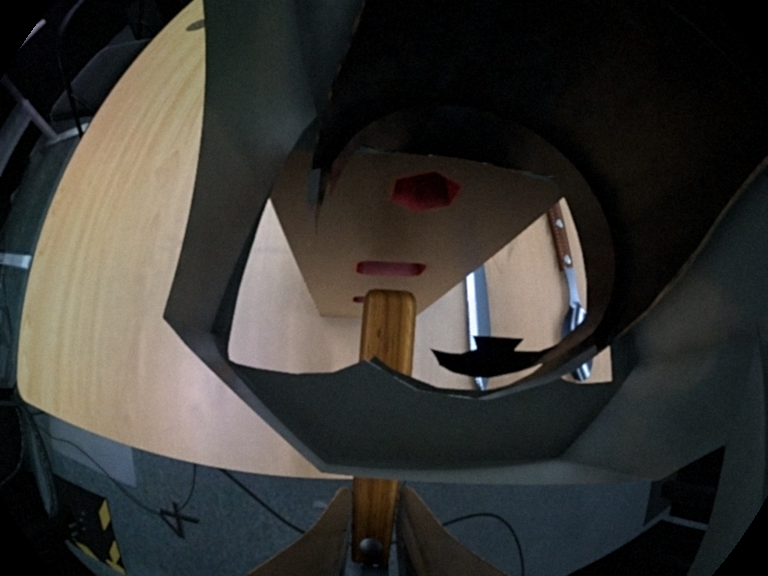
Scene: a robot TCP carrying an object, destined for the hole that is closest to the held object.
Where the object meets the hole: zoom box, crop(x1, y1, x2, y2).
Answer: crop(290, 230, 480, 420)
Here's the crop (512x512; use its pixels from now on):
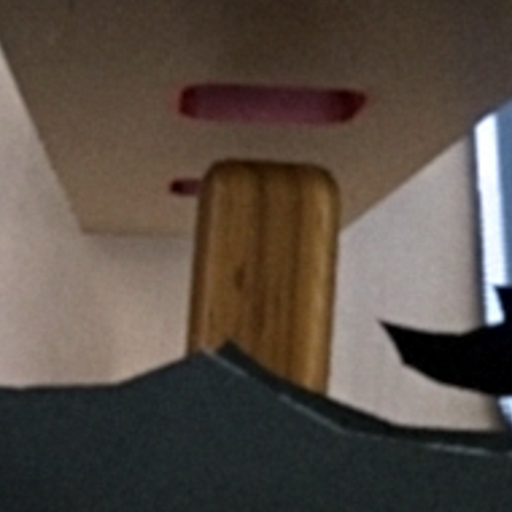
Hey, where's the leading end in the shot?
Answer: x=271, y=163
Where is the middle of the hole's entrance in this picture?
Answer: x=271, y=105
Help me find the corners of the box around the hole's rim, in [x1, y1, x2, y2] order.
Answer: [176, 81, 376, 126]
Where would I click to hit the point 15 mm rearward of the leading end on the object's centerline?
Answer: x=263, y=278
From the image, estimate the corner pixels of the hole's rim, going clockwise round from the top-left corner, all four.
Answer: x=181, y=81, x=376, y=90, x=347, y=126, x=176, y=119
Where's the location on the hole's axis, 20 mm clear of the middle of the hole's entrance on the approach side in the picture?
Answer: x=271, y=265
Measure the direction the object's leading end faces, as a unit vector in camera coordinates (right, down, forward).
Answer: [0.07, -0.95, 0.30]
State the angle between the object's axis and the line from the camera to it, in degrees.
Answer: 73
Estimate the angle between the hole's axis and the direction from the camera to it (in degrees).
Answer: 71
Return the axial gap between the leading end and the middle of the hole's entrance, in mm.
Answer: 6.1
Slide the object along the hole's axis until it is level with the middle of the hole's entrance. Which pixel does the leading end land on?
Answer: x=271, y=117
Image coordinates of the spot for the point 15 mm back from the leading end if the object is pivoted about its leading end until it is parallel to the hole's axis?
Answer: x=272, y=279
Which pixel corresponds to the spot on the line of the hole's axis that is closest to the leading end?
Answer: x=271, y=152
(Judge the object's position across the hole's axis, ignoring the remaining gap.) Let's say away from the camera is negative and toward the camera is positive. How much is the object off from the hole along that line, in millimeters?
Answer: -4.8 mm
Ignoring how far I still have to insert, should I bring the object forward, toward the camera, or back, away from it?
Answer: I should bring it forward.
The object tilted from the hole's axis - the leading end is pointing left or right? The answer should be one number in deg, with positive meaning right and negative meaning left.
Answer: 4
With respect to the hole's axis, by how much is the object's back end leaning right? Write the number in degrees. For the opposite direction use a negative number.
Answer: -4
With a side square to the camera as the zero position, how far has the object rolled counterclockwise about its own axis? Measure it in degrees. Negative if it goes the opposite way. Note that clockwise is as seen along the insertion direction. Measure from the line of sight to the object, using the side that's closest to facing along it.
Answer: 0
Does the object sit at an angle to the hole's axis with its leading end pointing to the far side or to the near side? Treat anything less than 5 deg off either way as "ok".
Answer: ok
